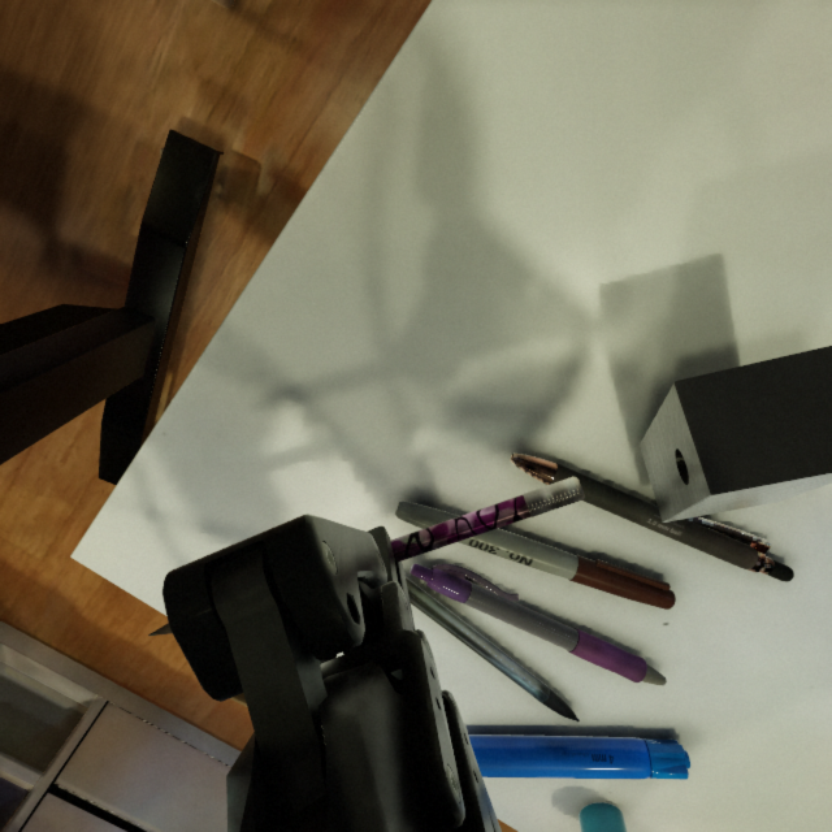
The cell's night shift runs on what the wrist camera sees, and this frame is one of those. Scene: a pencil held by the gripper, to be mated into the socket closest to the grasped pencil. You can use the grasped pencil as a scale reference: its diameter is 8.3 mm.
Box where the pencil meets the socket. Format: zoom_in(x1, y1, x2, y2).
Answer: zoom_in(500, 370, 740, 610)
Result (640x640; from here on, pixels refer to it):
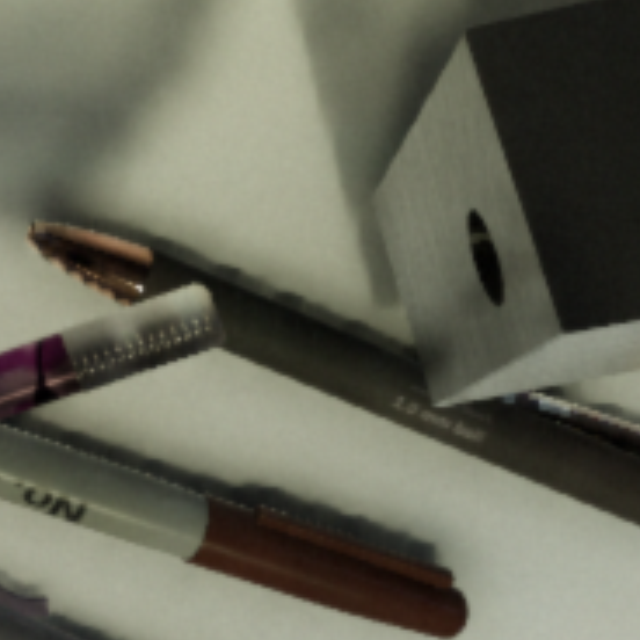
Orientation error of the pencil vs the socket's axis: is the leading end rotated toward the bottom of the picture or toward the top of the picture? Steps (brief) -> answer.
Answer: Leading end at (214, 312)
20 mm back along its center line: (60, 364)
If it were straight, that would be at (54, 343)
The difference has a component of 21.7 px toward the bottom of the picture
At about 8.09 px/mm, that's 21.7 / 8.09 = 2.7 mm
Its back end leans asin(2.7 / 20) = 8° that way, so its leading end points toward the top of the picture
=> up
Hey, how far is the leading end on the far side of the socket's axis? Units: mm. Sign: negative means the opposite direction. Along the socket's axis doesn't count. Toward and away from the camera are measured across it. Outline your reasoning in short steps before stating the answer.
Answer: Leading end at (214, 312), socket at (485, 257)
Gap along the axis ≈ 31.6 mm
Pushed straight in, it lands at (481, 259)
Its miss has a component of 3.9 px further from the camera
Scale that way ≈ 2.02 px/mm
Offset = 3.9 / 2.02 = 1.9 mm
=> 1.9
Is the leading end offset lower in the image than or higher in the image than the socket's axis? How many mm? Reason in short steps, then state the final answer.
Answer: Leading end at (214, 312), socket at (485, 257)
Gap along the axis ≈ 31.6 mm
Pushed straight in, it lands at (481, 259)
Its miss has a component of 0.6 px toward the bottom of the picture
Scale that way ≈ 8.57 px/mm
Offset = 0.6 / 8.57 = 0.1 mm
=> lower, 0.1 mm
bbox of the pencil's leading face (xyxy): [201, 280, 227, 344]
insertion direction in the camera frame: [0.96, -0.23, -0.19]
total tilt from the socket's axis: 8 degrees
